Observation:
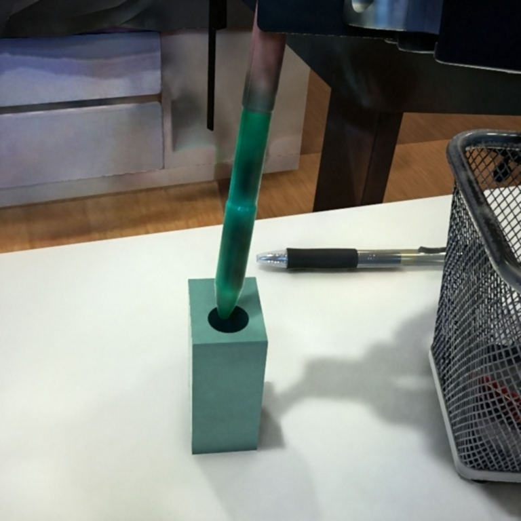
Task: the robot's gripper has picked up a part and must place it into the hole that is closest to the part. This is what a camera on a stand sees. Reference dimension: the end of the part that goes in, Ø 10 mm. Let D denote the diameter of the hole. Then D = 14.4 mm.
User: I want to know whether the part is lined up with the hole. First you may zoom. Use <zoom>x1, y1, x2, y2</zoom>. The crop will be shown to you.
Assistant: <zoom>170, 220, 300, 350</zoom>
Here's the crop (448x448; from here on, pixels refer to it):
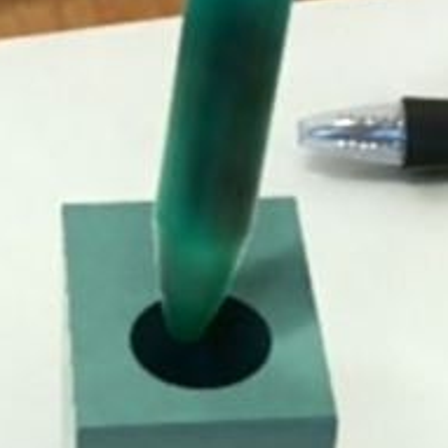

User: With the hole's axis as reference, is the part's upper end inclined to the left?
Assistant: No

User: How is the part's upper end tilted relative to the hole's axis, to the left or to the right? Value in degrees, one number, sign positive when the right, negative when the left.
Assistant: +5.7

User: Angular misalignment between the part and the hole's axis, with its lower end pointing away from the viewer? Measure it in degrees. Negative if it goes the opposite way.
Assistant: -12.7

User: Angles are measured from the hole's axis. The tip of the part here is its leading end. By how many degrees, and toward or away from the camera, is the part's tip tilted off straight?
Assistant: 12.7 degrees, toward the camera.

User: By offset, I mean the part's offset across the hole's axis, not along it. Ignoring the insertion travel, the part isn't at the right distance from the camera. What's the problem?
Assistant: It's too close to the camera.

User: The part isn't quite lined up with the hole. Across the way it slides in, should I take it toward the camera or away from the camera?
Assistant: away

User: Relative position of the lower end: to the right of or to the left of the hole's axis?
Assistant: Left

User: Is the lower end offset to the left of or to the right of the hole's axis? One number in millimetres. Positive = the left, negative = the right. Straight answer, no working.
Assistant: +1.7

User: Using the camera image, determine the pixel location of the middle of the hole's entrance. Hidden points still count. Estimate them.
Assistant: (201, 339)

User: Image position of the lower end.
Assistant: (184, 335)

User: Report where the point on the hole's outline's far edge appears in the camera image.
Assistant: (203, 291)

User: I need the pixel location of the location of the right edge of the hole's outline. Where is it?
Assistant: (272, 342)

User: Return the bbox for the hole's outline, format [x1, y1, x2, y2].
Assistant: [129, 291, 272, 389]

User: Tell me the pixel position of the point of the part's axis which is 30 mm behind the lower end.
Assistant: (228, 66)

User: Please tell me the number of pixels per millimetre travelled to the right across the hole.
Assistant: 9.9

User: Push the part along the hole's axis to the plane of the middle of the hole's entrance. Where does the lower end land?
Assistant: (183, 344)
